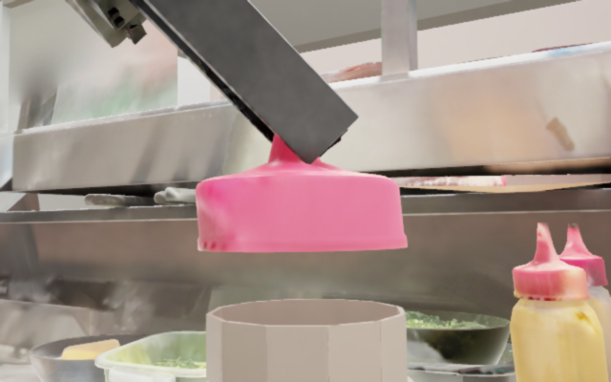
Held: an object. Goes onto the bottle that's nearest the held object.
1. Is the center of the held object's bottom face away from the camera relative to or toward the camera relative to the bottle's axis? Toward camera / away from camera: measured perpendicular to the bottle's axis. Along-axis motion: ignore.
Away

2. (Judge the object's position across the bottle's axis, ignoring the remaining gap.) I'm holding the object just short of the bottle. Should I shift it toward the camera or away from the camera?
I should shift it toward the camera.

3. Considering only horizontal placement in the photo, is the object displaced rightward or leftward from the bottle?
It's displaced leftward.

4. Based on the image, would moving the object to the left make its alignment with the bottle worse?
Yes

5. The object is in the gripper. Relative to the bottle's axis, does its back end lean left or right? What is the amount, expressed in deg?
0 deg

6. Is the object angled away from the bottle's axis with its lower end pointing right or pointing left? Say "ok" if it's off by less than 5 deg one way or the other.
ok

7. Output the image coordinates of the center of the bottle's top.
[306, 310]

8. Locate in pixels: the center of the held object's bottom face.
[302, 248]

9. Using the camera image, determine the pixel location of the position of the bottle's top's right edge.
[405, 309]

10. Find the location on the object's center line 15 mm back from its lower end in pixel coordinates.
[302, 197]

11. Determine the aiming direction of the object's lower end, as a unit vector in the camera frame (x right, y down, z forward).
[0.02, 1.00, -0.06]

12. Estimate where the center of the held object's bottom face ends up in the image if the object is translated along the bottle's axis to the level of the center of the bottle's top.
[303, 305]
